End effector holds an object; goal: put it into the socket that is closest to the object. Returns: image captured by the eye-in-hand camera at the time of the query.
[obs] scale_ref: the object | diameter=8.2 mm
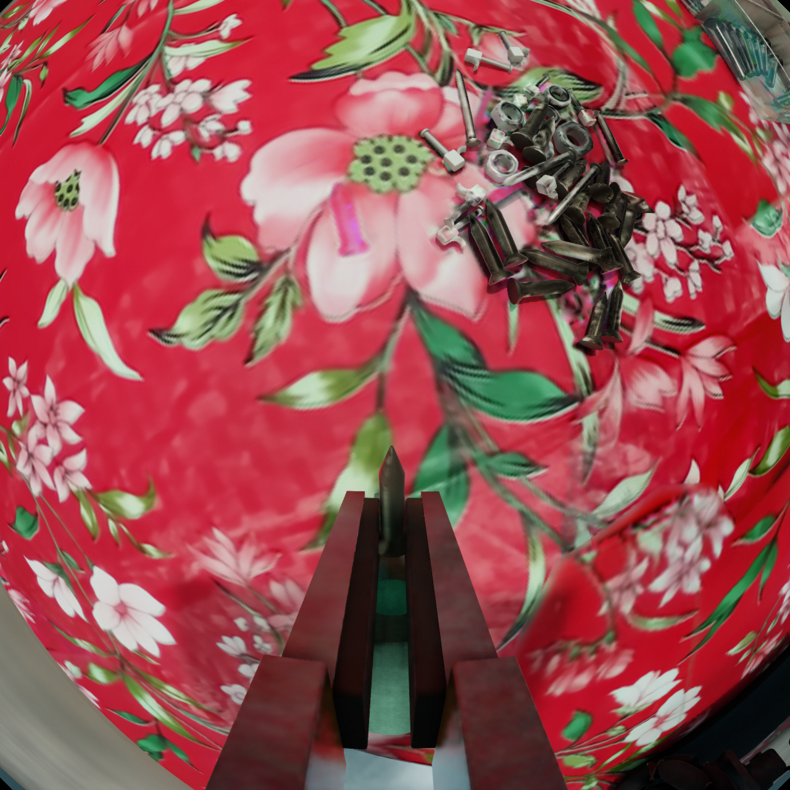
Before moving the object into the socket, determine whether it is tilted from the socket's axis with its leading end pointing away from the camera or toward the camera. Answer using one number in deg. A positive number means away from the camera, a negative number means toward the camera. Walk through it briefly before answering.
If it were straight, the object would be seen about 60° from end-on
It's seen about 40° from end-on
Its tail end leans 60 - 40 = 20° toward the camera, so its leading end points away from the camera
So: 20
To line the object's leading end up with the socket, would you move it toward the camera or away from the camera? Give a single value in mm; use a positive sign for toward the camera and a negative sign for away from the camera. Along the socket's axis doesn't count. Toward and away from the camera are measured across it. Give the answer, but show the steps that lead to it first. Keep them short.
Leading end at (392, 542), socket at (392, 596)
Gap along the axis ≈ 6.9 mm
Pushed straight in, it lands at (391, 570)
Its miss has a component of 26.4 px away from the camera
Scale that way ≈ 2.85 px/mm
Offset = 26.4 / 2.85 = 9.3 mm
So: 9.3
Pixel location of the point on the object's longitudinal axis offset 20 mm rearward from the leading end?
(391, 466)
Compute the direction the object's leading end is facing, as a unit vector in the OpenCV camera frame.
[0.00, 0.89, 0.46]
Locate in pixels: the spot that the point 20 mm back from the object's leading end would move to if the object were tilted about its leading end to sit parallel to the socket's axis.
(393, 448)
